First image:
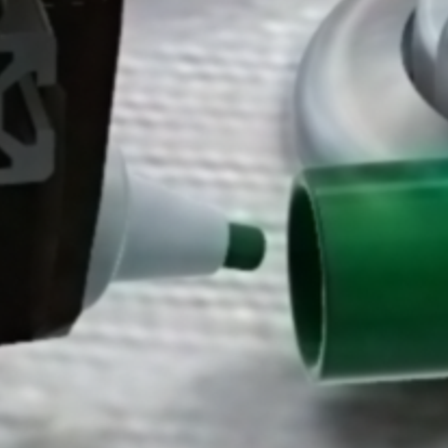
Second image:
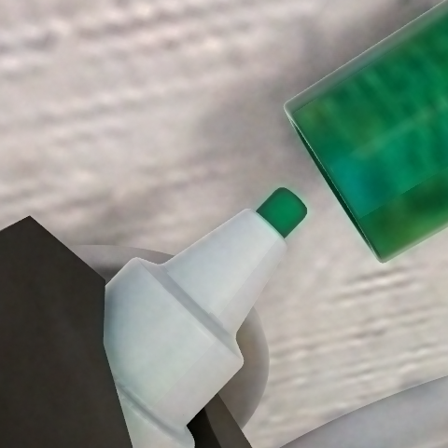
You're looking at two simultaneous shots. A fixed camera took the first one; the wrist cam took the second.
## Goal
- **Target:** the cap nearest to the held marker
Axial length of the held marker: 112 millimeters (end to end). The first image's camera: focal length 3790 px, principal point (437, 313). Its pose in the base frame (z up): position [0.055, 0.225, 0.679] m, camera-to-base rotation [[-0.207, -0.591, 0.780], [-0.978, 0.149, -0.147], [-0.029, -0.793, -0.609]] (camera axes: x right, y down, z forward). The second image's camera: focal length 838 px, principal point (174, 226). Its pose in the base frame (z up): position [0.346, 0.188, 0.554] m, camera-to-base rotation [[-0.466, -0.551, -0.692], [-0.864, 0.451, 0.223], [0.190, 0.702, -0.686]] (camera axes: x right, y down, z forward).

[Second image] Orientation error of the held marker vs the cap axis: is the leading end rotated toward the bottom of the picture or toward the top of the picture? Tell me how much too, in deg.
up, 15°
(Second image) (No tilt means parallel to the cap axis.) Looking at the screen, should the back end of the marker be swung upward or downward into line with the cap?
upward
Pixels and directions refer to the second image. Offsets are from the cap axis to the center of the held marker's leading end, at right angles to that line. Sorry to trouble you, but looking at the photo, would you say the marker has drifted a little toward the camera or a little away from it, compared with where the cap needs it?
toward
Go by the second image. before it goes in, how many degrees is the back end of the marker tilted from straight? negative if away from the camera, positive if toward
+9°
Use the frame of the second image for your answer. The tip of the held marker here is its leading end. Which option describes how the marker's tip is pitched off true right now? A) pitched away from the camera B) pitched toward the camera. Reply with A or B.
A
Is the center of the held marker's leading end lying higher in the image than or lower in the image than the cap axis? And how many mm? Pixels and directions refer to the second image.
higher, 0.7 mm
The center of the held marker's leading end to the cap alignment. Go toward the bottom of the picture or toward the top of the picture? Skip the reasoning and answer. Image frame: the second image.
down
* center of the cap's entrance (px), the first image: (305, 276)
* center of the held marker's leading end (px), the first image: (259, 250)
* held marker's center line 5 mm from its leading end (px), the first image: (200, 240)
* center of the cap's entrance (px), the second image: (331, 185)
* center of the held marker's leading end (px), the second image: (296, 197)
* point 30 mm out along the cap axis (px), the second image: (61, 348)
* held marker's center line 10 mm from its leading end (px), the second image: (218, 278)
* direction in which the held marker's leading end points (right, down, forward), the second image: [0.69, -0.72, 0.02]
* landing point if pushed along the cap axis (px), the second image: (327, 178)
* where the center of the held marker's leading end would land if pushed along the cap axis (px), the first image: (300, 247)
